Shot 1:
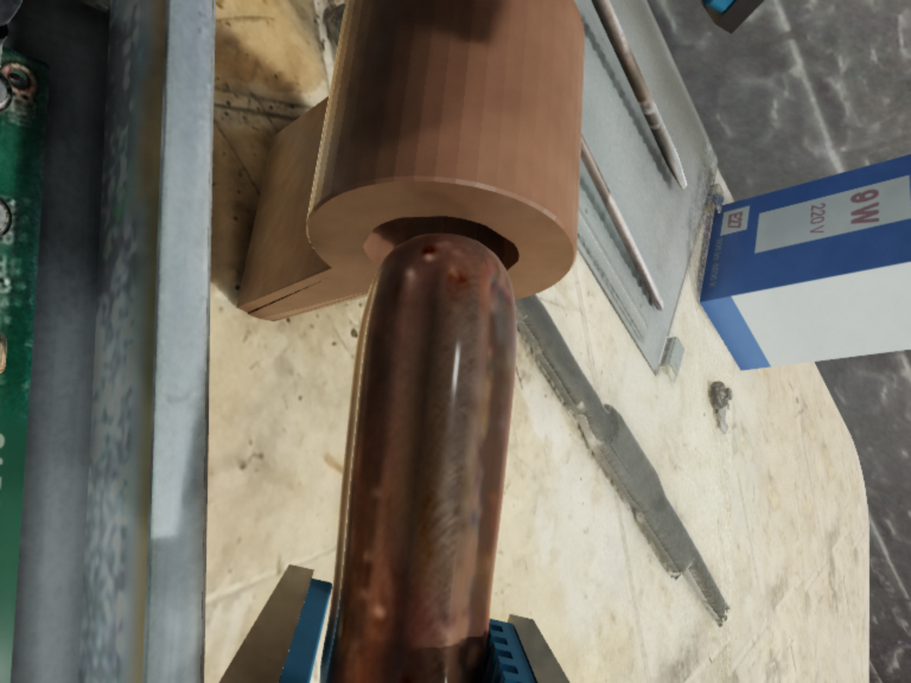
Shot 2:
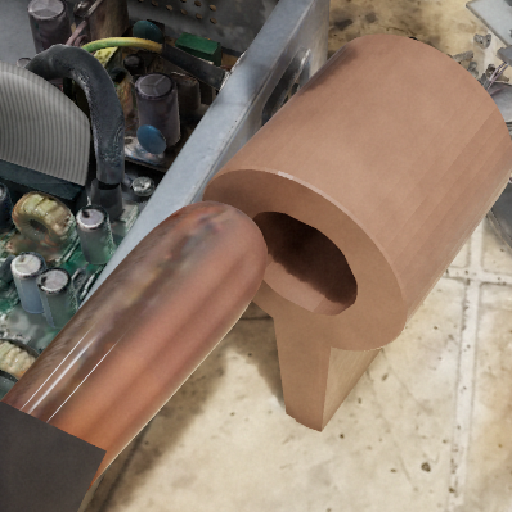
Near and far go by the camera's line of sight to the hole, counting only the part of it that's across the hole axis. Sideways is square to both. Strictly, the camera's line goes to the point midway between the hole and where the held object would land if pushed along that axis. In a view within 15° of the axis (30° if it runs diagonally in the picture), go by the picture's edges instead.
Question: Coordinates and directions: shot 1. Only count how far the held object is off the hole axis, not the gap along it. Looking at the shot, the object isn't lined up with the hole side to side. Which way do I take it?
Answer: Left
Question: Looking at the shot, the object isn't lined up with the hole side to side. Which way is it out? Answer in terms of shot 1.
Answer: Right
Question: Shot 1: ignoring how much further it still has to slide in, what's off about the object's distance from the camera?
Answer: it's too close
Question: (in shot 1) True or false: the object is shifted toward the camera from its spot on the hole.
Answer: True
